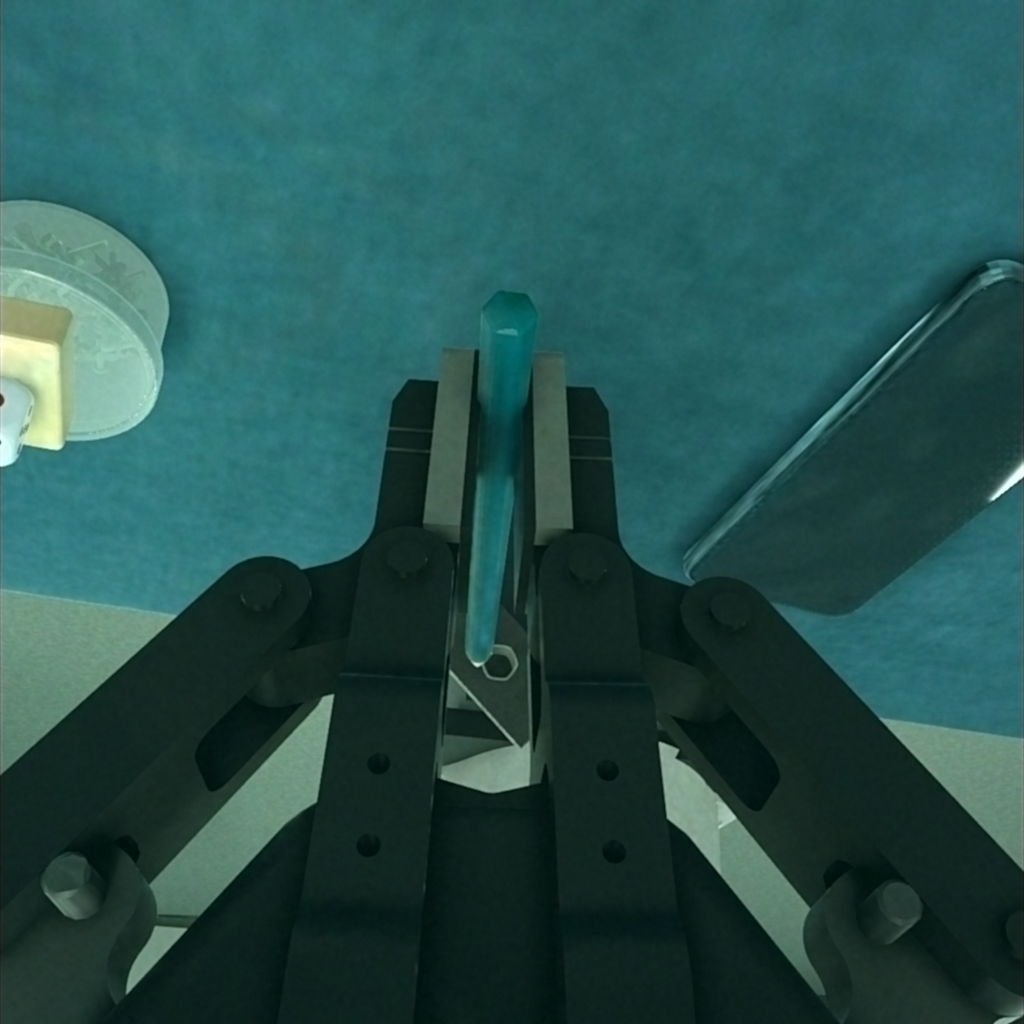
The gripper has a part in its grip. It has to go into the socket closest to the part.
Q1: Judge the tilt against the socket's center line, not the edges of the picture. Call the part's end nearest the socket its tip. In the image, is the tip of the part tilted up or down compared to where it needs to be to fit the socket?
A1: down

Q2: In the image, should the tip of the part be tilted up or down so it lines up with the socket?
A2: up

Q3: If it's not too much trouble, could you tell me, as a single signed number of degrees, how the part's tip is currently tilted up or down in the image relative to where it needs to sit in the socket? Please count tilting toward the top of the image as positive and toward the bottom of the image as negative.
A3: -11°

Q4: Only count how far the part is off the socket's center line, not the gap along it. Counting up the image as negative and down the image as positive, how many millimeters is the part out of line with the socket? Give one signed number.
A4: +1 mm

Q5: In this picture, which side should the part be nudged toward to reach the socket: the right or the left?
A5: It should be nudged toward the right.

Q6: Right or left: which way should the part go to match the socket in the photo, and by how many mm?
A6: Right, 6 mm

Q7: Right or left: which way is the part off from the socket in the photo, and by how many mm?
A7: Left, 6 mm
